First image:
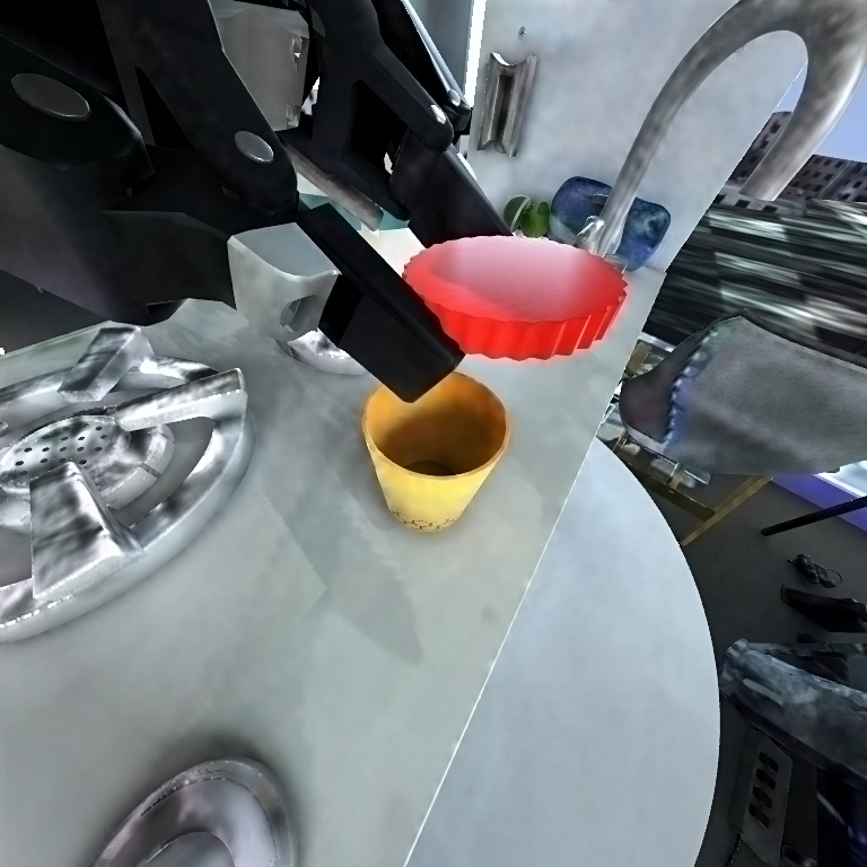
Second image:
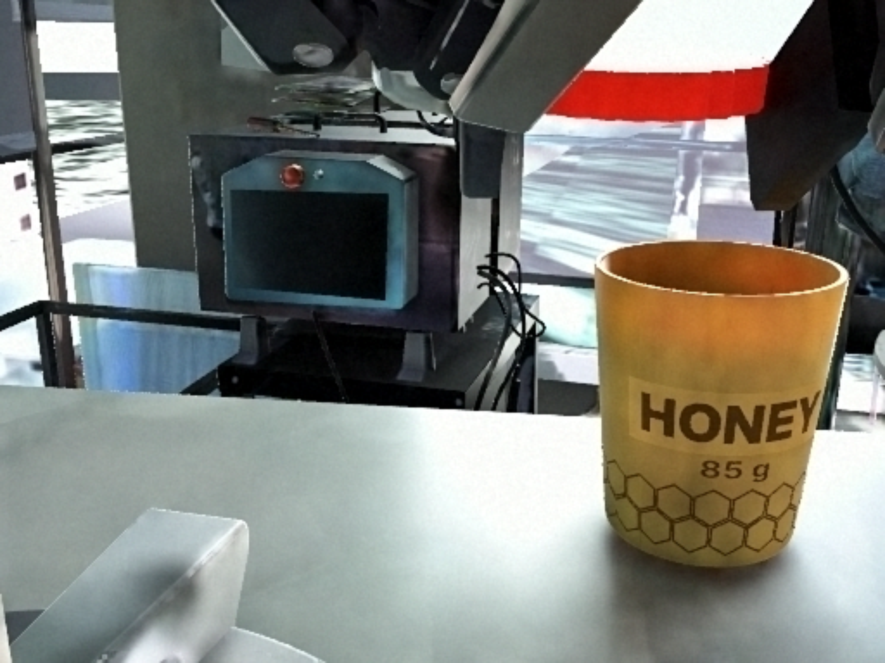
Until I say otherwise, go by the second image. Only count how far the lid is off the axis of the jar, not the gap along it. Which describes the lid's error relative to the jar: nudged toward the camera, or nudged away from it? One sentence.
It's nudged away from the camera.
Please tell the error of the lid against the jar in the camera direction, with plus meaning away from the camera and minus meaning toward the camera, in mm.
+2 mm
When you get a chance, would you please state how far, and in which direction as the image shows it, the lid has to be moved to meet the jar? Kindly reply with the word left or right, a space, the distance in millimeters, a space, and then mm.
right 19 mm
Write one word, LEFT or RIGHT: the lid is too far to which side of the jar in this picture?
LEFT
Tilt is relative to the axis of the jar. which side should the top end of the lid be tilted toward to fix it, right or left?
left
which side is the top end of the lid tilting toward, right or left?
right
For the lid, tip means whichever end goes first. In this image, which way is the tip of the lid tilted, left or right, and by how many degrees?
Left, 2 degrees
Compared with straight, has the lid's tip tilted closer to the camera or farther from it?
Farther from the camera.
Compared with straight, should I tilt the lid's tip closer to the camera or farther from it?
Closer to the camera.
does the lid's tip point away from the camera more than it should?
yes
